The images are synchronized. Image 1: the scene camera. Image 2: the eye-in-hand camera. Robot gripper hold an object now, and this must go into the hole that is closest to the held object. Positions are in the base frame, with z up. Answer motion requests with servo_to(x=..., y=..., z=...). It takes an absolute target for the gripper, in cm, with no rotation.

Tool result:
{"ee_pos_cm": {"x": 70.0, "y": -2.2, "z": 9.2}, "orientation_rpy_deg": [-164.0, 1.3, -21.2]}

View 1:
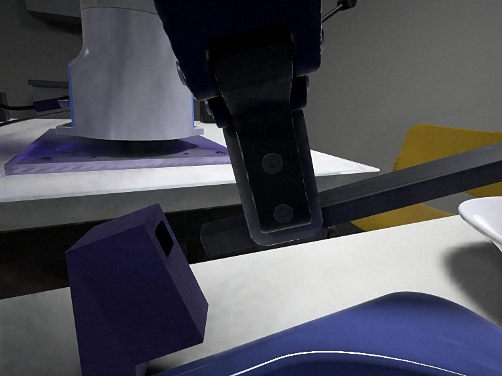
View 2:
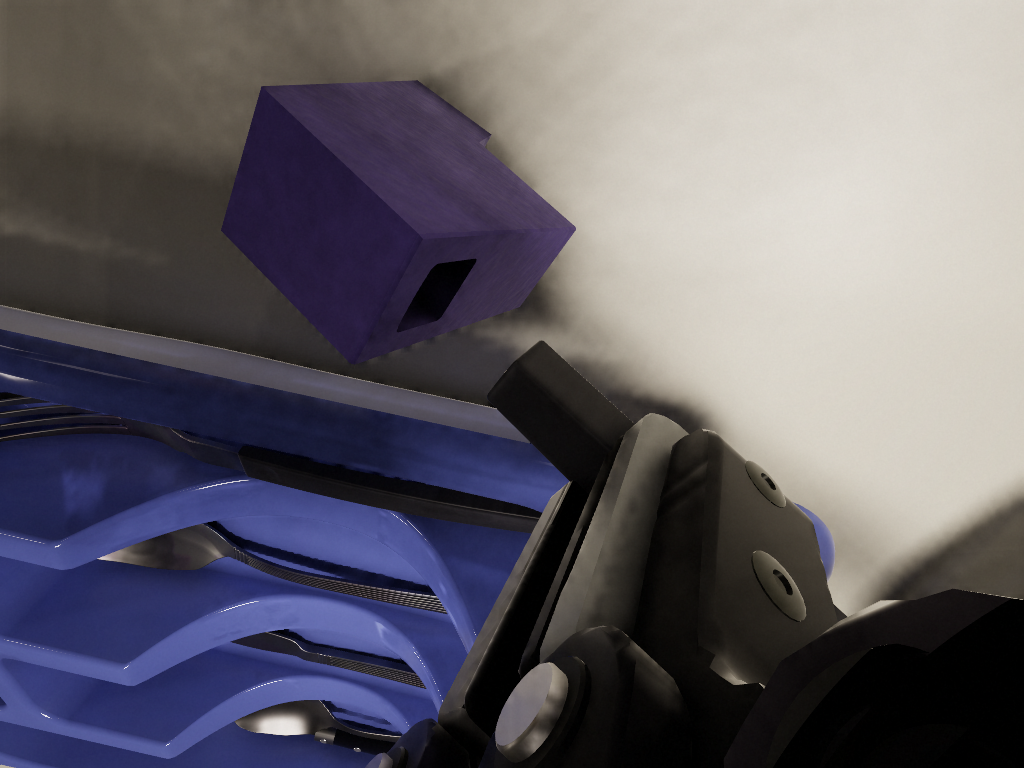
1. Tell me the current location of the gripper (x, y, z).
{"x": 70.0, "y": -2.2, "z": 9.2}
